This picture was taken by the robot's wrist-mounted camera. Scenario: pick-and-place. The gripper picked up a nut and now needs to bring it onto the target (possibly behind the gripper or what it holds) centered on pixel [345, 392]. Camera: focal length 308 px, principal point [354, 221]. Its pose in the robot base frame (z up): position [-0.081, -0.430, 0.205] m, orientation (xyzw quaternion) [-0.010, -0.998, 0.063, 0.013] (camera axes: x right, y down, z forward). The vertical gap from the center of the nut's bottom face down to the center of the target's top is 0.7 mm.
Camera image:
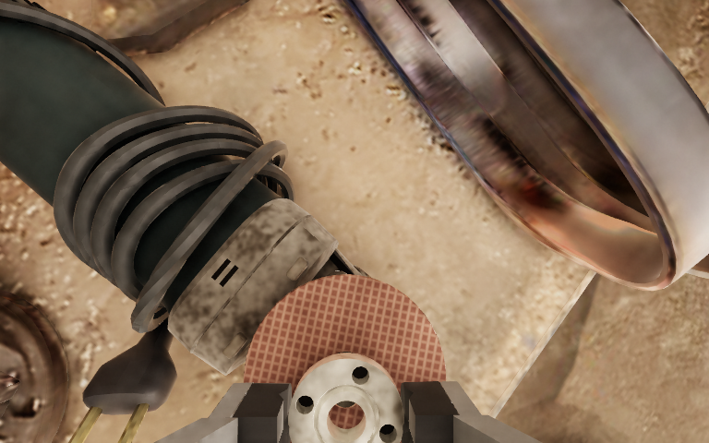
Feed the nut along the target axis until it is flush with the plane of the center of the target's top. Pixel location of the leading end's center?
[346, 408]
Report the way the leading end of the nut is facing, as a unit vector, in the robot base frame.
[0.00, -0.02, -1.00]
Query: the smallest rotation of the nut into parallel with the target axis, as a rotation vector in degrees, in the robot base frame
[1, 0, 0]
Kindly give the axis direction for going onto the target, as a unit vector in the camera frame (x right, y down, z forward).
[-0.03, 0.13, 0.99]
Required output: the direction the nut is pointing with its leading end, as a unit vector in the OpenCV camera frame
[-0.02, 0.10, 0.99]
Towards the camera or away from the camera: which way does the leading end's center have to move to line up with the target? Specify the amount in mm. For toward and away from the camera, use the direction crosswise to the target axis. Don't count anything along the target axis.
Towards, 4 mm
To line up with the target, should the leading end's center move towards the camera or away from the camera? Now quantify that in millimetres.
Towards, 4 mm
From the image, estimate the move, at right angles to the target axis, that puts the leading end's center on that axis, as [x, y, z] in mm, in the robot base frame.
[0.2, -4.0, 0.0]
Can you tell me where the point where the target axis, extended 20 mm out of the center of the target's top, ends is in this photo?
[345, 433]
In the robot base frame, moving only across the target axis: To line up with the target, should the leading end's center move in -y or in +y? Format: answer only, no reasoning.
-y
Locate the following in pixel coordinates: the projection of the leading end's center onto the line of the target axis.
[345, 394]
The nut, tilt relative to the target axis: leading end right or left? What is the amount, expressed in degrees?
0°
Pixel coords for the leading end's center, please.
[346, 409]
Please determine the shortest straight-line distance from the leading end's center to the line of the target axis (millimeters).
4 mm
